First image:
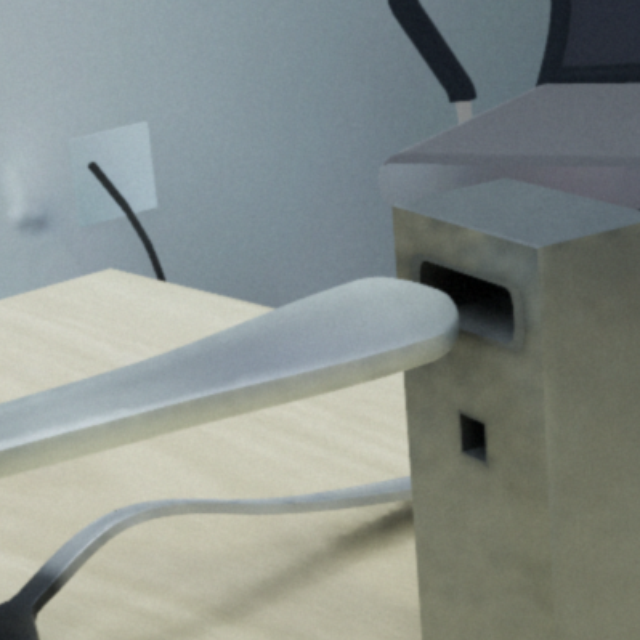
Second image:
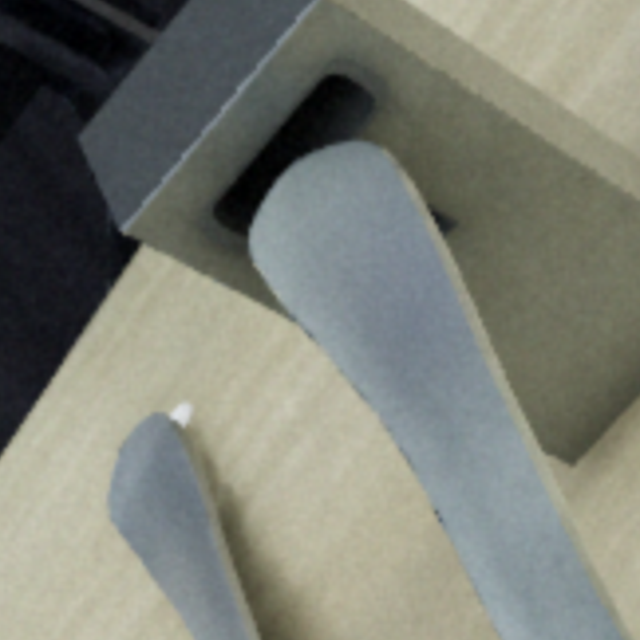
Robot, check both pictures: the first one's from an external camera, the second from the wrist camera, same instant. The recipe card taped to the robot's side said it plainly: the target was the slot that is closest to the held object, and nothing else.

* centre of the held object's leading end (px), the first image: (447, 303)
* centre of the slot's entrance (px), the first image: (465, 302)
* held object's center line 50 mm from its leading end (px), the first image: (139, 399)
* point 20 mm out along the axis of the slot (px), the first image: (348, 332)
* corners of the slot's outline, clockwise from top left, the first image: (418, 258), (512, 289), (515, 348), (422, 313)
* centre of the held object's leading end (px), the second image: (301, 169)
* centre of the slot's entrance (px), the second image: (294, 158)
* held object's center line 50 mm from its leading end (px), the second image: (461, 441)
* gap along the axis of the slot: 3.2 mm
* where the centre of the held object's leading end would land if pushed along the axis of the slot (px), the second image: (293, 155)
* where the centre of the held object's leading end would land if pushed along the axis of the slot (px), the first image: (466, 299)

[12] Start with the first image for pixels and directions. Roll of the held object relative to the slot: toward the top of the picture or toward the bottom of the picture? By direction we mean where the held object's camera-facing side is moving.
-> down

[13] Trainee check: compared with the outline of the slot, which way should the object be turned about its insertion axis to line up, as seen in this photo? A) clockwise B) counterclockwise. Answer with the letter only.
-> B

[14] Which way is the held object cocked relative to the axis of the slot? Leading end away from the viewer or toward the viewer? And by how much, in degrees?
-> toward, 1°

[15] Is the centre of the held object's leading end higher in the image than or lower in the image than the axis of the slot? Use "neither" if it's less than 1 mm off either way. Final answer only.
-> neither

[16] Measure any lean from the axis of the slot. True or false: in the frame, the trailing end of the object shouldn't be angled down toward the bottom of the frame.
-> True

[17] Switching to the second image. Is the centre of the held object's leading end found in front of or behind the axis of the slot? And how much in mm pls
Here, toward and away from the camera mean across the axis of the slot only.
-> in front, 0.6 mm
